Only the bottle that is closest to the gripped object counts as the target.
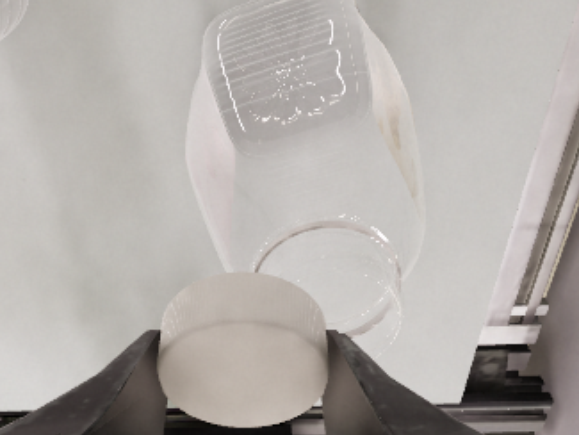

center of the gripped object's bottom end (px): [243, 332]
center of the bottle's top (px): [331, 324]
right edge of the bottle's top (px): [403, 319]
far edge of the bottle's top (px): [332, 374]
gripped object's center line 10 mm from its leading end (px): [243, 362]
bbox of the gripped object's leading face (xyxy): [161, 271, 325, 383]
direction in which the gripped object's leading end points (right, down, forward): [0.03, -0.70, 0.71]
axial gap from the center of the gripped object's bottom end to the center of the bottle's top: 3 mm
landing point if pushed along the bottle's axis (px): [243, 325]
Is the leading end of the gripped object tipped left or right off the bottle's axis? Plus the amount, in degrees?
1° right
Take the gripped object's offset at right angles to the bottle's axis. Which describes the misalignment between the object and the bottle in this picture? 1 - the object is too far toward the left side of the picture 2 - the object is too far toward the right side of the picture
1
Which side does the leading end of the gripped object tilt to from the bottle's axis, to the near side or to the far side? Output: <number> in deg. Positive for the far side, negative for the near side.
-5
